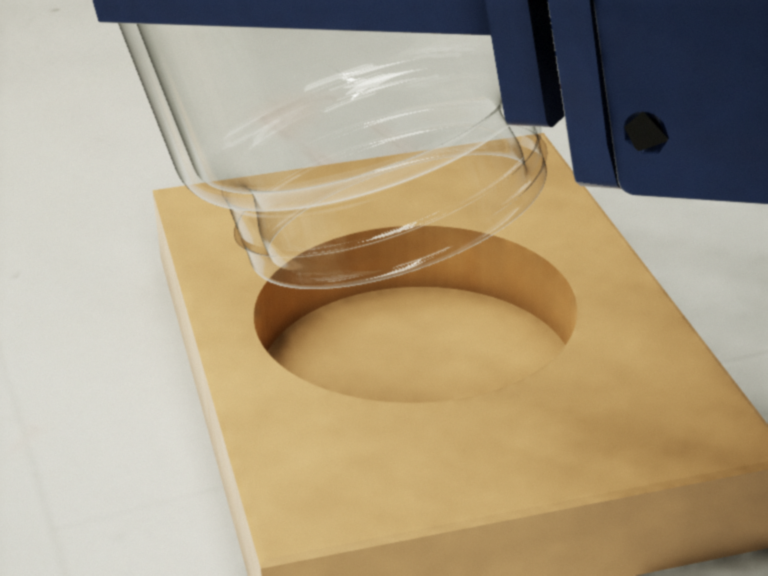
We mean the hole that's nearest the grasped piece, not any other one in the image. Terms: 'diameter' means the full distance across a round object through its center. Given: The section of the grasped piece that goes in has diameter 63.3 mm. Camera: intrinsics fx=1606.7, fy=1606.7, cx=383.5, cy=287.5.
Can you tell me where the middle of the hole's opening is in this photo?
(415, 306)

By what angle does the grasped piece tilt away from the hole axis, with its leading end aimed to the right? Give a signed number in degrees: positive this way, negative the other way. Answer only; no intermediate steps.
16

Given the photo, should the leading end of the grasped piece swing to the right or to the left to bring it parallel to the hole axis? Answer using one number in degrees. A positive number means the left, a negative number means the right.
16

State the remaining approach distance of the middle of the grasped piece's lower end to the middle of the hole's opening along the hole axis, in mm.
20 mm

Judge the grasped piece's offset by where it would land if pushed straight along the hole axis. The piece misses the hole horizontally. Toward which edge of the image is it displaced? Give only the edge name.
left

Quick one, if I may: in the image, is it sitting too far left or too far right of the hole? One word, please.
left

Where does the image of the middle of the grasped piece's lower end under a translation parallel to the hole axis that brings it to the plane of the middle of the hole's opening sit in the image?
(401, 303)

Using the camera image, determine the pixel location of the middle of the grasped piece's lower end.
(399, 217)

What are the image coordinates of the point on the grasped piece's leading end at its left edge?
(253, 260)

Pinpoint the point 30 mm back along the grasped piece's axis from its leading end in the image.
(352, 76)

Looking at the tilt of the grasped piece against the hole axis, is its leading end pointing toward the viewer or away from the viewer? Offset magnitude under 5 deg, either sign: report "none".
Toward

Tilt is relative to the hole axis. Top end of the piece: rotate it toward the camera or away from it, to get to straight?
Toward
